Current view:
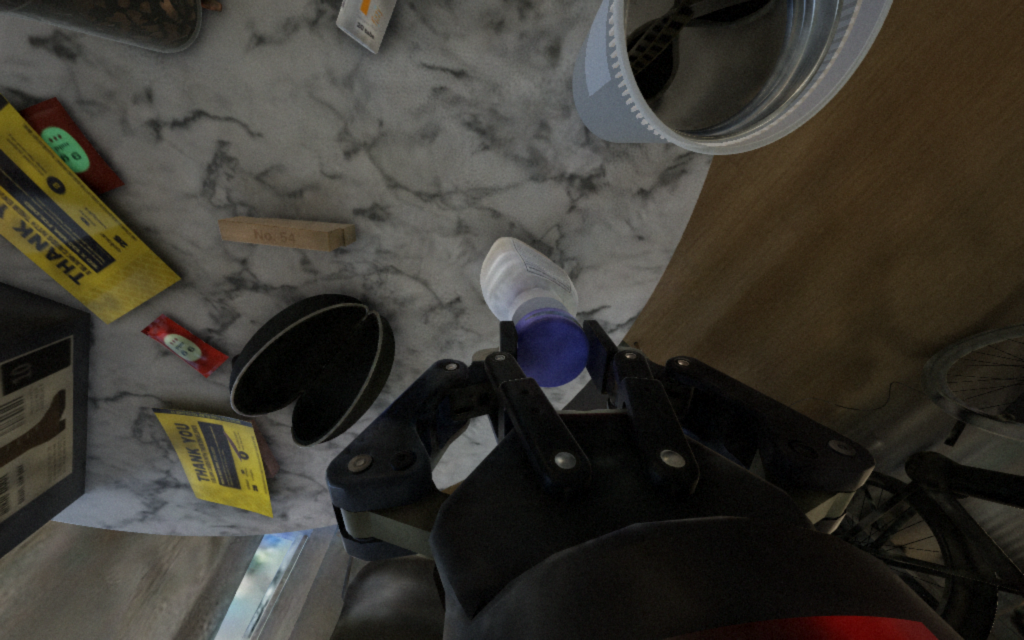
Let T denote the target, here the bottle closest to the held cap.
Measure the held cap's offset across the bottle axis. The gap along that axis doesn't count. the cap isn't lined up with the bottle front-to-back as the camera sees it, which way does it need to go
forward, toward the camera
